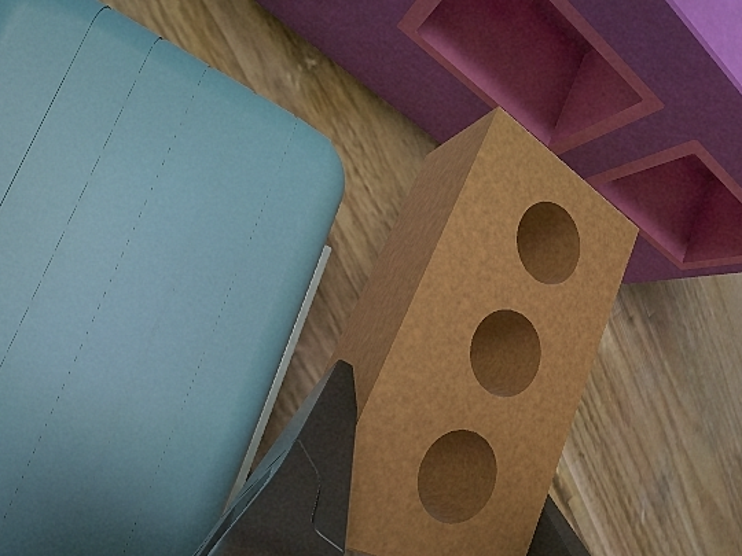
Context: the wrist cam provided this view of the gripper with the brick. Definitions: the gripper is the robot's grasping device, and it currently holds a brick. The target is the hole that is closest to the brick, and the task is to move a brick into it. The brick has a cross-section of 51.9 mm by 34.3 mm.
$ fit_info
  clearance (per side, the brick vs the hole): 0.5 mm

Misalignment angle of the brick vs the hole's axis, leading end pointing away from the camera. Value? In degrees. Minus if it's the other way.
1
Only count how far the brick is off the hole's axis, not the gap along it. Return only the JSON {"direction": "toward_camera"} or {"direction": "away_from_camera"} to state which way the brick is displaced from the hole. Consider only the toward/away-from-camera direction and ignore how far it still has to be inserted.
{"direction": "away_from_camera"}
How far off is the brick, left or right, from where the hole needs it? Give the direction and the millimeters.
14 mm right
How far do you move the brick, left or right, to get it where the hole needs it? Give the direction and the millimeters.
14 mm left
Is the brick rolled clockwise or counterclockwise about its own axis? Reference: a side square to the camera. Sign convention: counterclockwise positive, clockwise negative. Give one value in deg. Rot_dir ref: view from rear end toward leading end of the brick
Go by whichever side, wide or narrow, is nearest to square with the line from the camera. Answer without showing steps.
-31
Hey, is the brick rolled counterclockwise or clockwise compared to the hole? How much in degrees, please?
0 deg
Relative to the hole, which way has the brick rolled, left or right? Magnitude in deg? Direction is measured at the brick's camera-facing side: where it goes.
0 deg
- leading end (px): [530, 190]
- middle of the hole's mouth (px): [525, 64]
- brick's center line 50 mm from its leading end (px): [463, 354]
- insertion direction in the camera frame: [0.39, -0.90, 0.20]
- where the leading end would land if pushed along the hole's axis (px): [561, 113]
